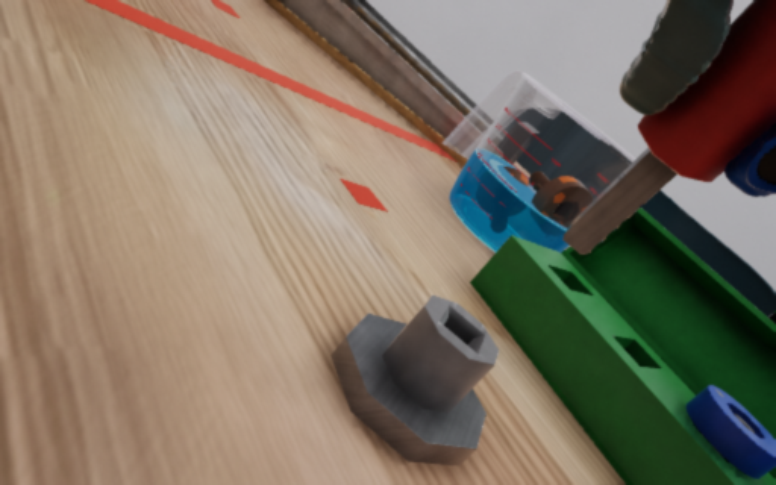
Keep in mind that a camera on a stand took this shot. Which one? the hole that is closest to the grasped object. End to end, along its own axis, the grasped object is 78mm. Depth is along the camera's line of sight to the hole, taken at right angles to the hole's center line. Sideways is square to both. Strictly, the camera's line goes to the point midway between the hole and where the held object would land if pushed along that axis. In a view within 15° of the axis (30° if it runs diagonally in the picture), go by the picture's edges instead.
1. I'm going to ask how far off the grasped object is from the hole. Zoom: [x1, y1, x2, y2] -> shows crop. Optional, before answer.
[400, 120, 730, 450]
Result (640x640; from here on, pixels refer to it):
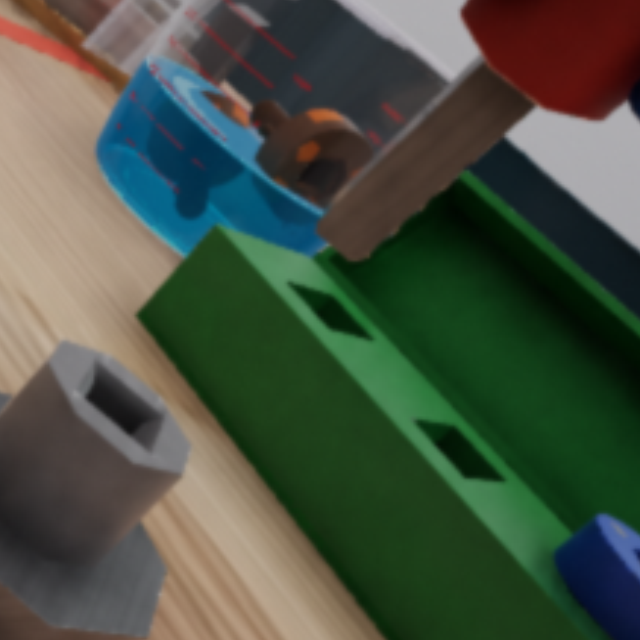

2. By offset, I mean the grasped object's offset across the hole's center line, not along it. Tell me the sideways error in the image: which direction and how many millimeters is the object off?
Right, 6.1 mm

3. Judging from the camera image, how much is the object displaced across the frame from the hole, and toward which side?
6.1 mm toward the right

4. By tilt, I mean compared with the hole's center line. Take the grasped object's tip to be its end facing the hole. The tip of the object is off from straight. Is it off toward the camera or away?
away

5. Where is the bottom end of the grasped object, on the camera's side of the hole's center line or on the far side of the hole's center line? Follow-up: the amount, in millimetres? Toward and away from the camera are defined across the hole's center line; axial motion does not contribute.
far side, 5.3 mm

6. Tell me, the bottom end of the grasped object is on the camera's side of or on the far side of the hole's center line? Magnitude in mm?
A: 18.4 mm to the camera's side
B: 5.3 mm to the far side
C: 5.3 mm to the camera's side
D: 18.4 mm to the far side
B
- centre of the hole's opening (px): (121, 404)
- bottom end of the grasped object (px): (338, 237)
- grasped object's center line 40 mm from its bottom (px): (571, 19)
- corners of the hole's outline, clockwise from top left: (96, 362), (161, 416), (148, 449), (79, 391)
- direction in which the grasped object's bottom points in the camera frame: [-0.40, 0.59, 0.70]
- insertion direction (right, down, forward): [-0.57, 0.73, 0.36]
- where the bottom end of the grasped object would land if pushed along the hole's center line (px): (163, 423)
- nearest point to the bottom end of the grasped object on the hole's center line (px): (296, 211)
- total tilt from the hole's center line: 23°
